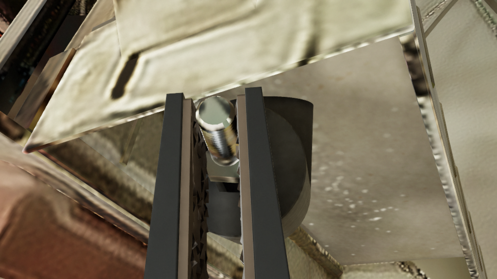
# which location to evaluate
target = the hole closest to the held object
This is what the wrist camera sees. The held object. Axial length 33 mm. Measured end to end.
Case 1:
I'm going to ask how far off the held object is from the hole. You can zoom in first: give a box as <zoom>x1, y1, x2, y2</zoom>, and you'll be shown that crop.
<zoom>180, 70, 320, 210</zoom>
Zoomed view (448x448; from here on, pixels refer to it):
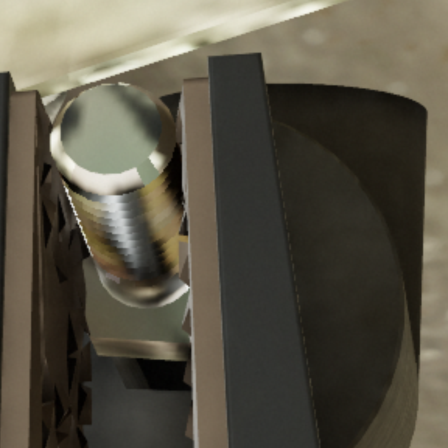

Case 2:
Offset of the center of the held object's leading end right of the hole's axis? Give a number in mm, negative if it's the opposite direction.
-1.0

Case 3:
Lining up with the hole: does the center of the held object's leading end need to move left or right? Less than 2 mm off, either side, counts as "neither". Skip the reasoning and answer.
neither

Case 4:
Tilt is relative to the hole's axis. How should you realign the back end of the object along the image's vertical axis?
Tilt it down

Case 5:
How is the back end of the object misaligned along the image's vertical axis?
Tilted up

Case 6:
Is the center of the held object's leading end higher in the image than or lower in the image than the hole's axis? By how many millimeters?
0.2 mm higher

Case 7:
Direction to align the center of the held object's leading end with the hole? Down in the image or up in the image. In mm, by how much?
0.2 mm down

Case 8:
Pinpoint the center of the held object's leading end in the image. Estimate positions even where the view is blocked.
(154, 283)

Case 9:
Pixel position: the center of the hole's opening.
(181, 307)

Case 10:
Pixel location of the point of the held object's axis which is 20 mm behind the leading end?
(131, 201)

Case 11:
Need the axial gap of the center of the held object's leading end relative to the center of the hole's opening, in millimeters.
8.1

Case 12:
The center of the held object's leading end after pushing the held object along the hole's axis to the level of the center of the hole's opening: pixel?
(172, 305)
